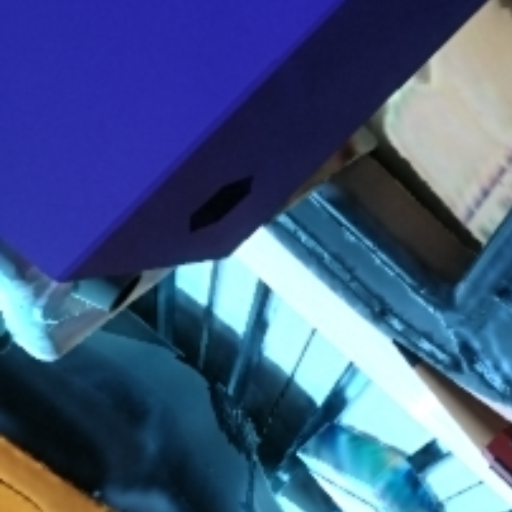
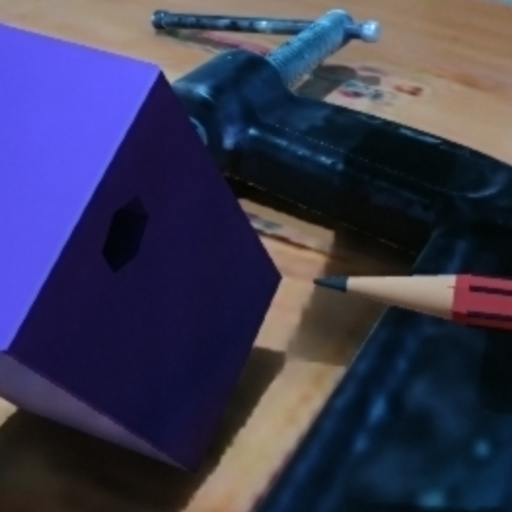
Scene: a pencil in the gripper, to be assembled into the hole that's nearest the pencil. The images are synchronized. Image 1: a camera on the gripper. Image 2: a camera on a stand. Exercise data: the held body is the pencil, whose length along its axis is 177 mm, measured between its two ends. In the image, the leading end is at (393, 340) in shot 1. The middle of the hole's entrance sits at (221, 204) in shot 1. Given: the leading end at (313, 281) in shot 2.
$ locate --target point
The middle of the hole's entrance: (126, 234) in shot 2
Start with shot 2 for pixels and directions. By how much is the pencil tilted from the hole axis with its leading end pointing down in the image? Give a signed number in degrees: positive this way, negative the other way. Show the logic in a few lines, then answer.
Leading end at (313, 281)
20 mm back along its center line: (454, 297)
If it were straight, that would be at (447, 322)
The difference has a component of 26.2 px up in the image
At about 7.36 px/mm, that's 26.2 / 7.36 = 3.6 mm
Its tail end leans asin(3.6 / 20) = 10° that way, so its leading end points down in the image
Answer: 10
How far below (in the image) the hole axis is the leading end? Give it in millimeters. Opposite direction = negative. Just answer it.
-1.5
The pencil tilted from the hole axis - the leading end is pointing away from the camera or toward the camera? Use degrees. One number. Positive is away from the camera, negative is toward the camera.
-6
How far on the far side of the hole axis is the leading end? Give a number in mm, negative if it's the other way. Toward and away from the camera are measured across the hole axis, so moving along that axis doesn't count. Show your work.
Shot 2: leading end at (313, 281), hole at (126, 234)
Shot 1: leading end at (393, 340), hole at (221, 204)
Let g be the gap along the axis, d the offset away from shot 2's camera, and s the offset downward in shot 2
s ≈ -1.5 mm
In shot 2 it looks 26.2 mm out along the axis: 0.88 g + 0.48 d = 26.2
In shot 1 it looks -2.0 mm across the axis (down is positive): -0.83 d - 0.56 s = -2.0
Solving: g = 27.9 mm, d = 3.4 mm
Answer: 3.4
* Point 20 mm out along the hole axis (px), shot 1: (339, 311)
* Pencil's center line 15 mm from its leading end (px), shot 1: (471, 414)
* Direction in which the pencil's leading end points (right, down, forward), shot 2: [-0.99, -0.10, 0.12]
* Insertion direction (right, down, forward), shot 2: [-0.94, -0.25, 0.24]
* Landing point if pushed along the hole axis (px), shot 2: (140, 227)
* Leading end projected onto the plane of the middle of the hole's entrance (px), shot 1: (227, 189)
